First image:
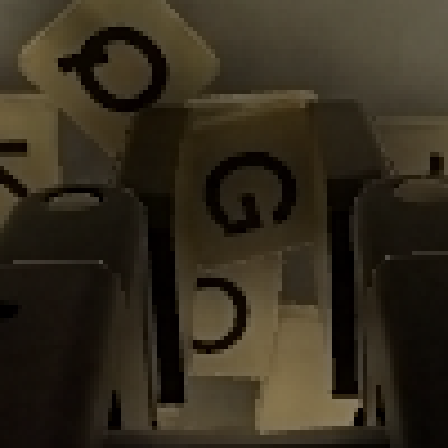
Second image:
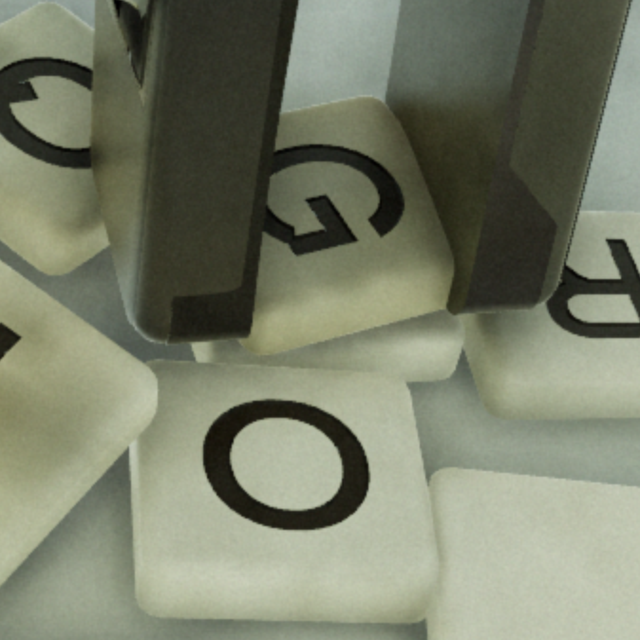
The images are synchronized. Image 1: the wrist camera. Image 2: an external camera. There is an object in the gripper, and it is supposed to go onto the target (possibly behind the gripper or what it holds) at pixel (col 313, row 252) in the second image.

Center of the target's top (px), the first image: (252, 171)
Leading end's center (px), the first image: (250, 177)
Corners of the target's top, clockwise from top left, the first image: (174, 106), (321, 95), (327, 233), (184, 244)
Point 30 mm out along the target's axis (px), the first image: (274, 263)
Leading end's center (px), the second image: (313, 242)
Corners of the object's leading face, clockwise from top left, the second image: (139, 184), (370, 134), (490, 300), (249, 364)
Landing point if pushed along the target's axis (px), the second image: (310, 256)
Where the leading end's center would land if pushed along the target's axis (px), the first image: (249, 174)

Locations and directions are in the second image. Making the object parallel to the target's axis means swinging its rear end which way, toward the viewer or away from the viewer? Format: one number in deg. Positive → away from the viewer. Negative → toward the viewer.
2.9

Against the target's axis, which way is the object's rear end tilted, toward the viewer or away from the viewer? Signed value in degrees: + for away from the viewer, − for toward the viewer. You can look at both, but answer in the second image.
-2.9

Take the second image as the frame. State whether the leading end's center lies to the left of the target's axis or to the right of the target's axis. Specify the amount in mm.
0.2 mm left

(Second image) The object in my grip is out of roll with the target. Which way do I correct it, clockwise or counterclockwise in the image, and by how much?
Clockwise, by 11.9°.

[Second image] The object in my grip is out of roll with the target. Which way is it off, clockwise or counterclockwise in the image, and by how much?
Counterclockwise, by 11.9°.

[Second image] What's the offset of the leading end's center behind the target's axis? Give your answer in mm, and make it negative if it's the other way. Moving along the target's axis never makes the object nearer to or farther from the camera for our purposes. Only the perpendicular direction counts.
-0.5

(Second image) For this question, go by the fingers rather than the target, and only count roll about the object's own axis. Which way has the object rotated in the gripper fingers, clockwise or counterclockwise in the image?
Counterclockwise

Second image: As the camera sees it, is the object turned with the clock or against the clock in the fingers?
against

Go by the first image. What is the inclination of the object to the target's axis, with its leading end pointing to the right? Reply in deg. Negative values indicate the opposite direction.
3.8
